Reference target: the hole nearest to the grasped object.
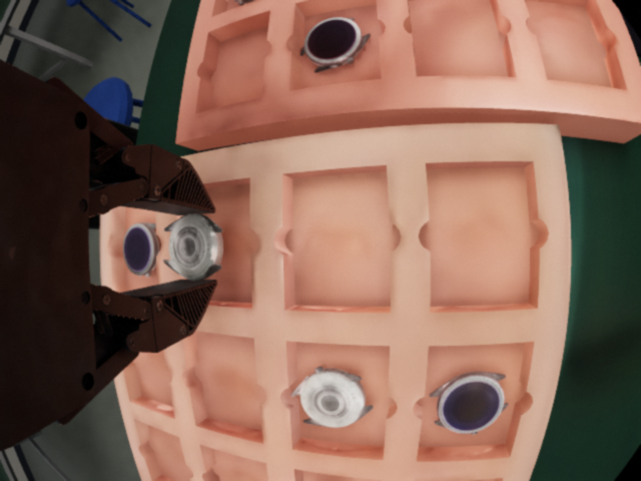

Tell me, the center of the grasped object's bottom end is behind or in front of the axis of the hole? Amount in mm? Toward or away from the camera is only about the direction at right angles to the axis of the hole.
behind, 8.0 mm
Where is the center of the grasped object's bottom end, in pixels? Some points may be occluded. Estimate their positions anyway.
(198, 246)
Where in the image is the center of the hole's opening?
(211, 244)
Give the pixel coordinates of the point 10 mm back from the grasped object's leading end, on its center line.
(188, 247)
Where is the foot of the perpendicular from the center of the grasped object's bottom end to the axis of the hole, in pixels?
(208, 244)
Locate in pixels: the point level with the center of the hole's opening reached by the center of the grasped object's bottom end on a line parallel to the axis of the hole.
(201, 246)
